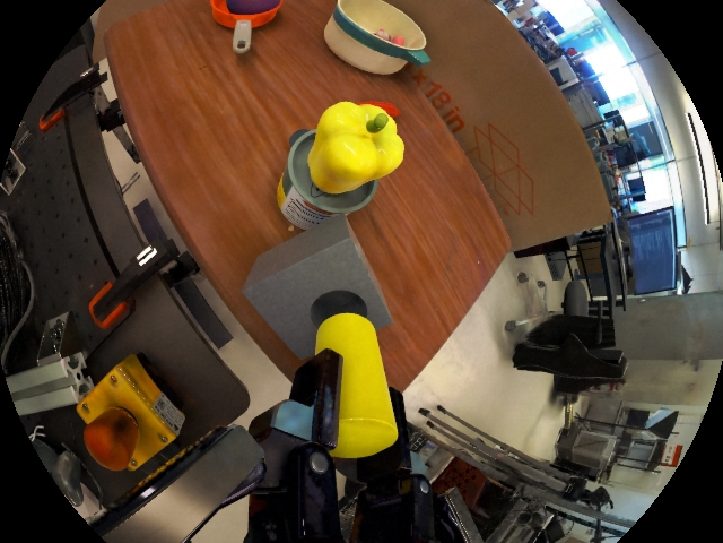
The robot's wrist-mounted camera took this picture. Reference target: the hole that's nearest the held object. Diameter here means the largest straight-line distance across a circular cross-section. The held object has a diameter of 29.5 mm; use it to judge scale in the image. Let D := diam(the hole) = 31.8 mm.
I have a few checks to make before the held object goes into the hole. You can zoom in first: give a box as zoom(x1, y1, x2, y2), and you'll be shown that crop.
zoom(200, 240, 430, 470)
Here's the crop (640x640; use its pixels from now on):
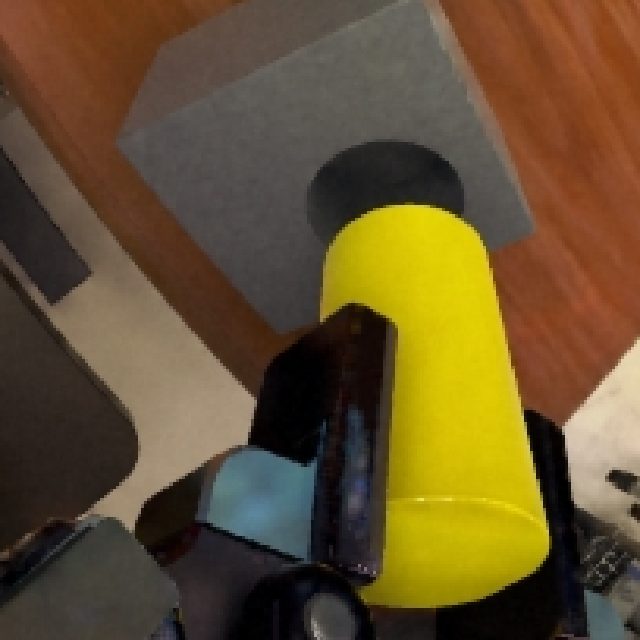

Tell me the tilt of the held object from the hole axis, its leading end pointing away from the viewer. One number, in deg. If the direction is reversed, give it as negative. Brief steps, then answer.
Leading end at [406, 270]
50 mm back along its center line: [424, 508]
If it were straight, that would be at [442, 524]
The difference has a component of 15.6 px toward the viewer
At about 3.2 px/mm, that's 15.6 / 3.2 = 4.9 mm
Its rear end leans asin(4.9 / 50) = 6° that way, so its leading end points away from the viewer
So: 6

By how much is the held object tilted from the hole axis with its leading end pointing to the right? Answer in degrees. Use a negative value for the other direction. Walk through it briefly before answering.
Leading end at [406, 270]
50 mm back along its center line: [424, 508]
If it were straight, that would be at [442, 524]
The difference has a component of 15.2 px to the left
At about 7.72 px/mm, that's 15.2 / 7.72 = 2.0 mm
Its rear end leans asin(2.0 / 50) = 2° that way, so its leading end points to the right
So: 2

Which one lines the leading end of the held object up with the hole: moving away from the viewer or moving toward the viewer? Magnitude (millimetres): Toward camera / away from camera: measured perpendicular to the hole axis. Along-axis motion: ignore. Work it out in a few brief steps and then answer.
Leading end at [406, 270], hole at [385, 206]
Gap along the axis ≈ 18.0 mm
Pushed straight in, it lands at [398, 208]
Its miss has a component of 3.0 px away from the viewer
Scale that way ≈ 3.9 px/mm
Offset = 3.0 / 3.9 = 0.8 mm
So: Toward, 0.8 mm

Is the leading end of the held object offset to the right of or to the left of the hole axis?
Right

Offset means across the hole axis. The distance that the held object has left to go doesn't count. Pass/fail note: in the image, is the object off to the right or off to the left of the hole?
Off to the right

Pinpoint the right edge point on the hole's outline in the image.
[465, 197]

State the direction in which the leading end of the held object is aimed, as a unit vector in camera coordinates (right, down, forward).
[-0.09, -0.41, 0.91]

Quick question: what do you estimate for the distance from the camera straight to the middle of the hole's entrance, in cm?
14.2 cm

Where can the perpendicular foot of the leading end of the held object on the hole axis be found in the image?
[392, 269]
